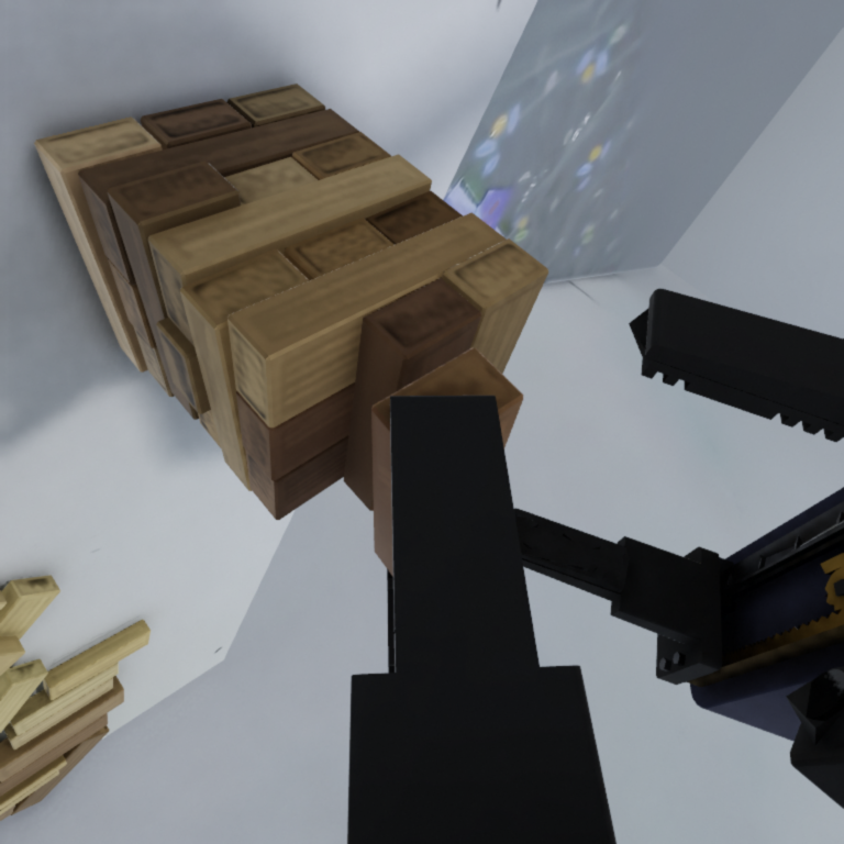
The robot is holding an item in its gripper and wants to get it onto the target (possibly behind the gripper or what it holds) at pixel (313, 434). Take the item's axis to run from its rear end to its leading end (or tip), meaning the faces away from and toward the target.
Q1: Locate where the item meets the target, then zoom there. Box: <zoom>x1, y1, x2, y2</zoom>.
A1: <zoom>220, 310, 590, 680</zoom>
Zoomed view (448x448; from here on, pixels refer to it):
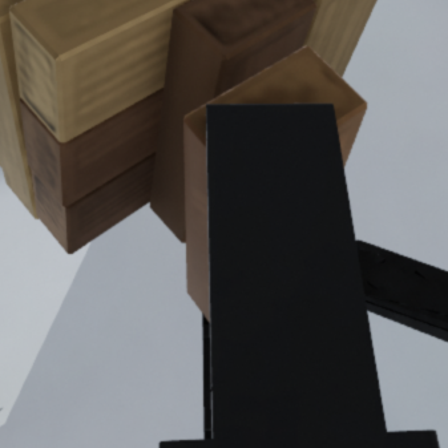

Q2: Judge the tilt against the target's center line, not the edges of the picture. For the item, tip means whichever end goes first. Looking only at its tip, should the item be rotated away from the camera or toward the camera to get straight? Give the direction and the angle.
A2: Toward the camera, 4°

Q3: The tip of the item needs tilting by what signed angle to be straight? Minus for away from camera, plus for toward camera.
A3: +4°

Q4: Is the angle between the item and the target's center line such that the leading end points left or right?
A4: right

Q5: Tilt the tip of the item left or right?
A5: Left

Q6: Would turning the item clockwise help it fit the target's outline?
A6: Yes.

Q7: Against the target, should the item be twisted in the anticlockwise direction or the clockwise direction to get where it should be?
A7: clockwise

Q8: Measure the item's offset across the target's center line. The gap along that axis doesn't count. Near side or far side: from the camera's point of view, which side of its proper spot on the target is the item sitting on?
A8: Near side

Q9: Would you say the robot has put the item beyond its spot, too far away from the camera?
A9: No

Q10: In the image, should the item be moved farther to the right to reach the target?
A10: No

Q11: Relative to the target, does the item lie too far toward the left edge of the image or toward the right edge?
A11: It lies too far toward the right edge.

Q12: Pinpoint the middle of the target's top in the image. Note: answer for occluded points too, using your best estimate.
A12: (113, 150)

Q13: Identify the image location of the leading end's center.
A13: (234, 191)

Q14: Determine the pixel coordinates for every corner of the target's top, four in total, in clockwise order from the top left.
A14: (60, 147), (163, 87), (155, 153), (65, 210)

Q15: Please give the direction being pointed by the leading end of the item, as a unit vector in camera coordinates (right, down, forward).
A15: [-0.61, -0.69, 0.39]

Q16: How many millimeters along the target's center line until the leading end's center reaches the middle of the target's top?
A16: 23.0 mm

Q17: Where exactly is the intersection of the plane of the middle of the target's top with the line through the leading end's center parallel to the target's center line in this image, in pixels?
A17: (153, 106)
